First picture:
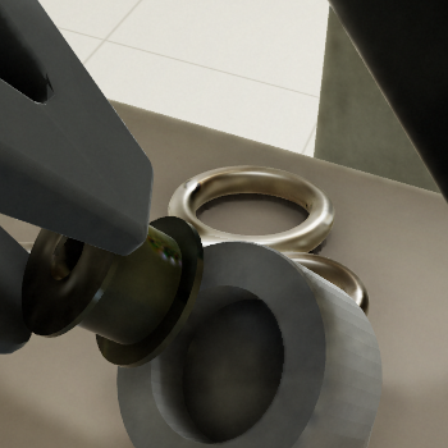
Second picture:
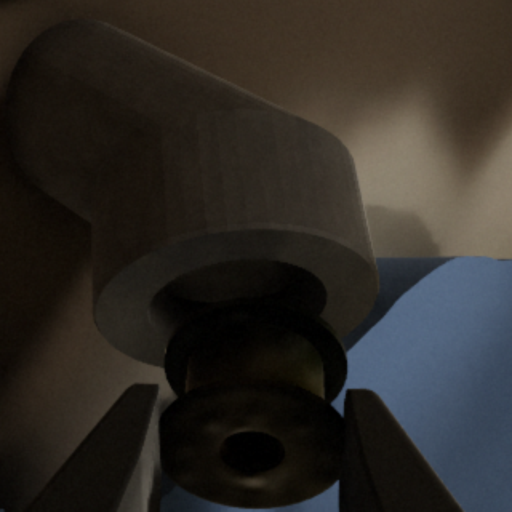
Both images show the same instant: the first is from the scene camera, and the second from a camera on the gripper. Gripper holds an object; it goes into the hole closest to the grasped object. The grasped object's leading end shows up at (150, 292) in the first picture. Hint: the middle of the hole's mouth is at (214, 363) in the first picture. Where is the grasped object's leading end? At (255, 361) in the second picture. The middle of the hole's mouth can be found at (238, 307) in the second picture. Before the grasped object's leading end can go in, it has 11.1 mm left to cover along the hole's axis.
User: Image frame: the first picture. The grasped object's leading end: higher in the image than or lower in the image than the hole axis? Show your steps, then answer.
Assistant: Leading end at (150, 292), hole at (214, 363)
Gap along the axis ≈ 11.1 mm
Pushed straight in, it lands at (203, 314)
Its miss has a component of 43.2 px toward the top of the picture
Scale that way ≈ 7.15 px/mm
Offset = 43.2 / 7.15 = 6.0 mm
=> higher

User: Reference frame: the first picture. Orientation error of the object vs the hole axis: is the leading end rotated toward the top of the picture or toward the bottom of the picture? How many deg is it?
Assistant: down, 4°

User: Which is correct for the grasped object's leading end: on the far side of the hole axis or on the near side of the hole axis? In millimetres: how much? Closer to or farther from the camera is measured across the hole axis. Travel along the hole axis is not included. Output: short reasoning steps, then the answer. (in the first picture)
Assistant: The first picture: leading end at (150, 292), hole at (214, 363)
The second picture: leading end at (255, 361), hole at (238, 307)
Let g be the gap along the axis, d the offset away from the first picture's camera, and s the offset downward in the first picture
s ≈ -6.0 mm
In the first picture it looks 10.3 mm out along the axis: 0.62 g + 0.79 d + 0.04 s = 10.3
In the second picture it looks 6.1 mm out along the axis: 0.88 g - 0.36 d + 0.32 s = 6.1
Solving: g = 11.0 mm, d = 4.7 mm
=> far side, 4.7 mm

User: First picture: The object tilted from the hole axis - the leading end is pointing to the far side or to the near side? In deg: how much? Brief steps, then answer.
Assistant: Leading end at (150, 292)
10 mm back along its center line: (80, 259)
If it were straight, that would be at (91, 269)
The difference has a component of 16.8 px to the far side
At about 6.16 px/mm, that's 16.8 / 6.16 = 2.7 mm
Its rear end leans asin(2.7 / 10) = 16° that way, so its leading end points to the near side
=> near side, 16°
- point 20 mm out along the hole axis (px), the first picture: (109, 331)
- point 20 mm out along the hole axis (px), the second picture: (255, 468)
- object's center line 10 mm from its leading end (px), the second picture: (252, 438)
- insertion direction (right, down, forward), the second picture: [-0.11, -0.74, 0.67]
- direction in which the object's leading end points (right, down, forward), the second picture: [0.03, -0.55, 0.83]
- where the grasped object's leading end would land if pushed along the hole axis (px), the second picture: (245, 275)
